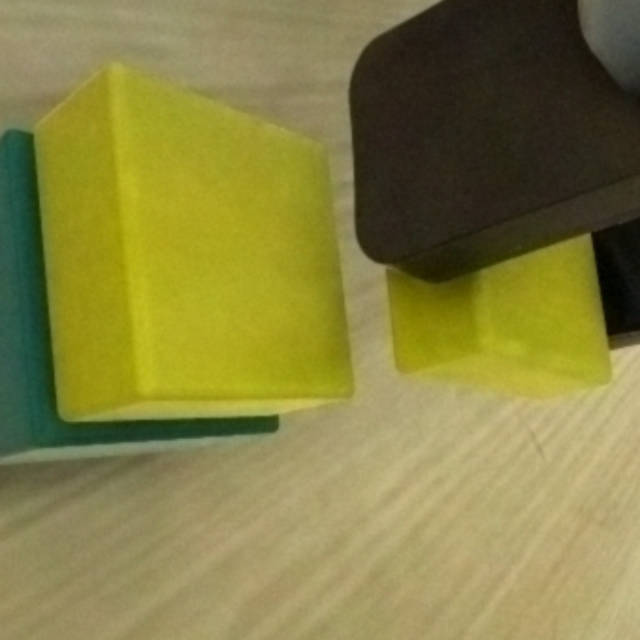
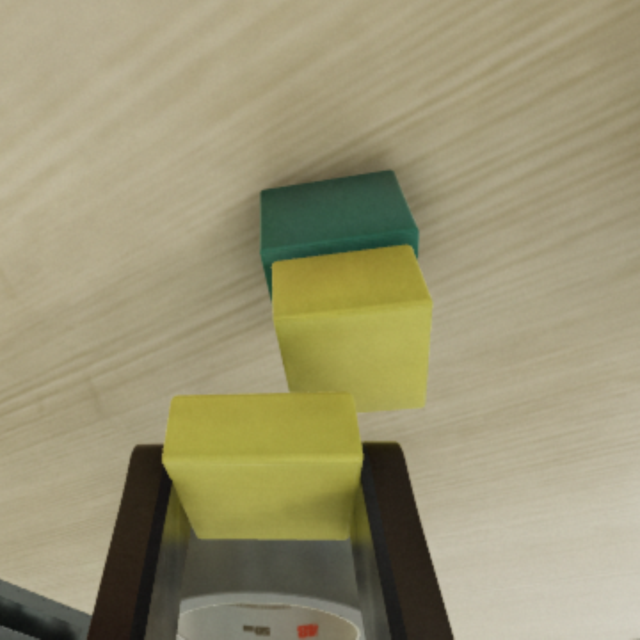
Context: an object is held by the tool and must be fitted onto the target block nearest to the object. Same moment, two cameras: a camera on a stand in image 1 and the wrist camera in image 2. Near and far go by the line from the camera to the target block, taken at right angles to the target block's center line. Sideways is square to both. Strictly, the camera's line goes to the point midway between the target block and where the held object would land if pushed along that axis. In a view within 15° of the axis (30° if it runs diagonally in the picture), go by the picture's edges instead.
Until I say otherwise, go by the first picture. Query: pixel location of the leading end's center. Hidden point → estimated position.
[458, 255]
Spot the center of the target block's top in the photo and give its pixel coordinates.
[252, 249]
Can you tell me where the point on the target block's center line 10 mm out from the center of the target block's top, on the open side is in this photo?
[315, 221]
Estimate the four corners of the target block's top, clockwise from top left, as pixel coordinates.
[107, 52], [330, 142], [360, 398], [141, 400]
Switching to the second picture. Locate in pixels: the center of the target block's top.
[356, 368]
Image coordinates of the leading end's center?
[266, 440]
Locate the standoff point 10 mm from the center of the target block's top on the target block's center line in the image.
[364, 414]
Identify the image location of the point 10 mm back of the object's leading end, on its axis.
[267, 500]
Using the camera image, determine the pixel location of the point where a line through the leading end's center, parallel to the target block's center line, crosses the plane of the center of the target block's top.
[265, 371]
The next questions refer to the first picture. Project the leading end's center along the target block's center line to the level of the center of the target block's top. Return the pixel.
[366, 286]
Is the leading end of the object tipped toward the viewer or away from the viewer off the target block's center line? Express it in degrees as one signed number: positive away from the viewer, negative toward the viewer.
-2
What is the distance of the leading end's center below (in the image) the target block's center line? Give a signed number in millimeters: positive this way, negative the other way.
8.5
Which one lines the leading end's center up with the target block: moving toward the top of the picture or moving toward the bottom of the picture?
Up
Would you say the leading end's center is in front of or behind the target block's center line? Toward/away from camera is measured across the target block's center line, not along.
Behind
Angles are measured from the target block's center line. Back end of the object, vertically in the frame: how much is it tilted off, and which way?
3°, up
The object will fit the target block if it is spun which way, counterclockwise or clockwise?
counterclockwise
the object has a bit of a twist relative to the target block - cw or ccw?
cw
